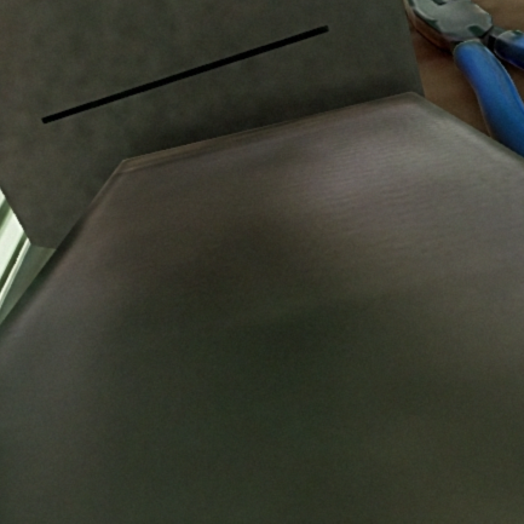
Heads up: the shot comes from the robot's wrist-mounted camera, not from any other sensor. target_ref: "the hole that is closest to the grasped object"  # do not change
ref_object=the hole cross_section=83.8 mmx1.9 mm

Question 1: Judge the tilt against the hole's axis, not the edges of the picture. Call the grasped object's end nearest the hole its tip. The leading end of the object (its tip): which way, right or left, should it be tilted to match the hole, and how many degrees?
Left, 2°

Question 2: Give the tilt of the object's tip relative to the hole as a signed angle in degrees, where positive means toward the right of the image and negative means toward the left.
+2°

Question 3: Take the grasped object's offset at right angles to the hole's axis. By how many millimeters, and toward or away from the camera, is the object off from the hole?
11 mm away from the camera.

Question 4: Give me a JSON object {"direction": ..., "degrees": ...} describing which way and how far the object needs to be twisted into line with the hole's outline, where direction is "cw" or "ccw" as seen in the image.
{"direction": "ccw", "degrees": 5}

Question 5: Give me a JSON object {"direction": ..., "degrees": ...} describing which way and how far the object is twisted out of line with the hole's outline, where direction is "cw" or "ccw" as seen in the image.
{"direction": "cw", "degrees": 5}

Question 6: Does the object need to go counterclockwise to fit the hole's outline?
Yes

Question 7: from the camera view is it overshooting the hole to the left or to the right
to the right

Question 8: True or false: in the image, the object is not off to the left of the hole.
True

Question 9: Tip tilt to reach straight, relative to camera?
8° toward the camera.

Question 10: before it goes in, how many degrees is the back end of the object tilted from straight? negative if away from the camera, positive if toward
+8°
